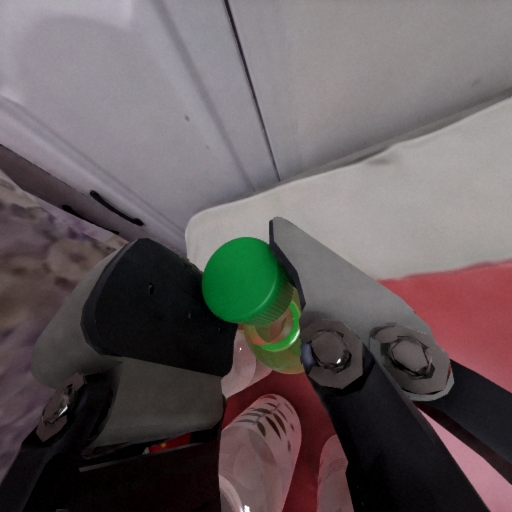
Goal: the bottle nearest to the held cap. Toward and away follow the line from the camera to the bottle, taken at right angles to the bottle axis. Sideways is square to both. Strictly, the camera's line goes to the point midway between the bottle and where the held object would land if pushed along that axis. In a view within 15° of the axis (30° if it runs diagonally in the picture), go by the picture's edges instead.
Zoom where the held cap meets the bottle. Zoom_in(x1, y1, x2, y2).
zoom_in(190, 220, 350, 380)
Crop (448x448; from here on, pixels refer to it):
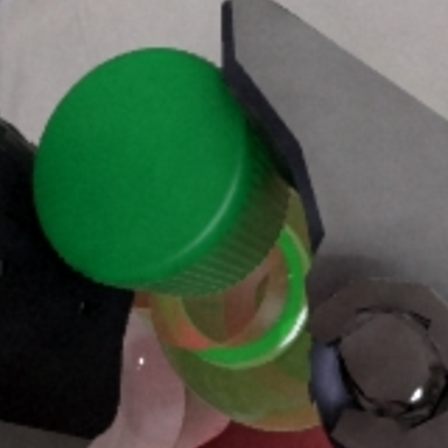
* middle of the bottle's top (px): (224, 277)
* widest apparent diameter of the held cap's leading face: 205 px
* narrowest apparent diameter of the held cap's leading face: 184 px
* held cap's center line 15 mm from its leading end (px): (149, 164)
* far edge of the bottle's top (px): (163, 240)
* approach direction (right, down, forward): [0.33, 0.40, 0.86]
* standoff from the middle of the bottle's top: 30.4 mm
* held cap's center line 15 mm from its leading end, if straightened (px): (154, 162)
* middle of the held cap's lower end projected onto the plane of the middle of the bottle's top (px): (238, 226)
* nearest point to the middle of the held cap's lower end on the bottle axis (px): (171, 256)
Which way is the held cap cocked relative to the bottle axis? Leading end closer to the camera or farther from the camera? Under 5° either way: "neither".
neither
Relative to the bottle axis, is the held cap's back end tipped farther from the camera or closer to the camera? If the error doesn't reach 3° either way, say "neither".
neither
